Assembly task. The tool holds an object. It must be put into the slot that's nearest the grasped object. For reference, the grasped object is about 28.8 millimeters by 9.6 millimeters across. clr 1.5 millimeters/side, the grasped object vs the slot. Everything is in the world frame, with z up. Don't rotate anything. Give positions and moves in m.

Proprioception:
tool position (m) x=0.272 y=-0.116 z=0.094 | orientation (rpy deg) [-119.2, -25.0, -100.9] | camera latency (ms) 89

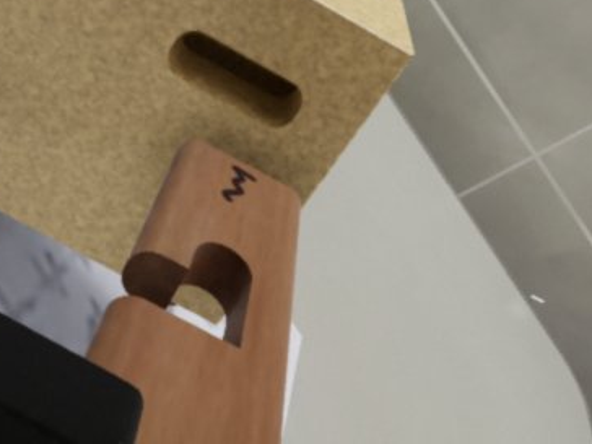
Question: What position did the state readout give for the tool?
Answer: x=0.272 y=-0.116 z=0.094
